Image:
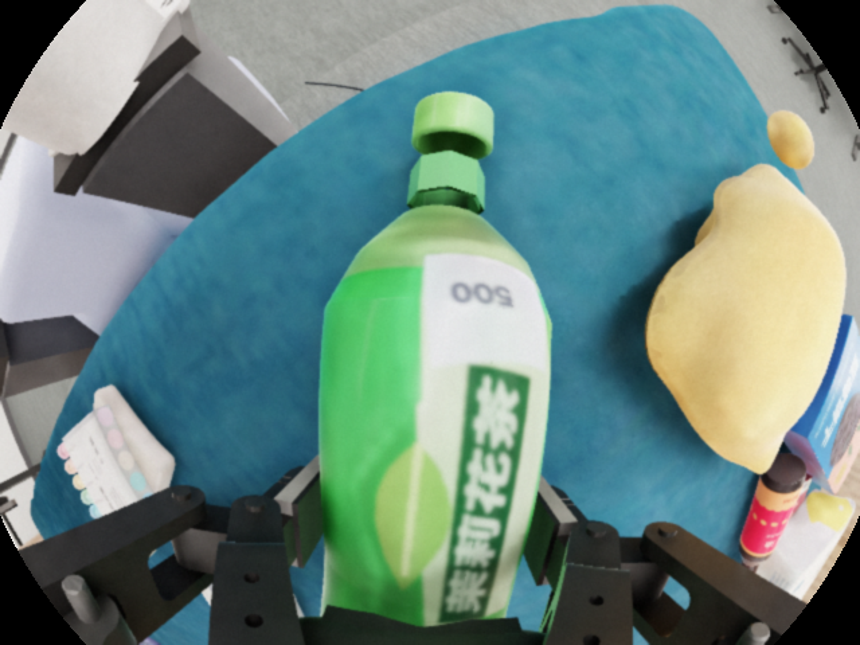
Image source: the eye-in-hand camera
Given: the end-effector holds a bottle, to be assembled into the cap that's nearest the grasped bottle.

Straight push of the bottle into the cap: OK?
No. Swing the bottle's rear end 15 degrees to the far side, pivoting on its leading end. Move the bottle 6 mm to the far side. Then push it straight in.

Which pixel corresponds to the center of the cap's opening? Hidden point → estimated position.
[452, 147]

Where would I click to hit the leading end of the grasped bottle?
[447, 173]

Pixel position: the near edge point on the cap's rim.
[453, 130]

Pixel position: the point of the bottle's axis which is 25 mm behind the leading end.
[443, 236]

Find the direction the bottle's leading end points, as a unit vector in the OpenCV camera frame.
[0.08, -0.98, 0.16]

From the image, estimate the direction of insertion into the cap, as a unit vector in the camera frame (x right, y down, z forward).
[0.09, -0.99, -0.10]

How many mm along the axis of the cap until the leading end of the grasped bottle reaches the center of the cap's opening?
13 mm

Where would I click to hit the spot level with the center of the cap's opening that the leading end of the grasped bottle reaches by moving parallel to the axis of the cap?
[450, 140]

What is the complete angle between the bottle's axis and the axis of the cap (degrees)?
15 degrees
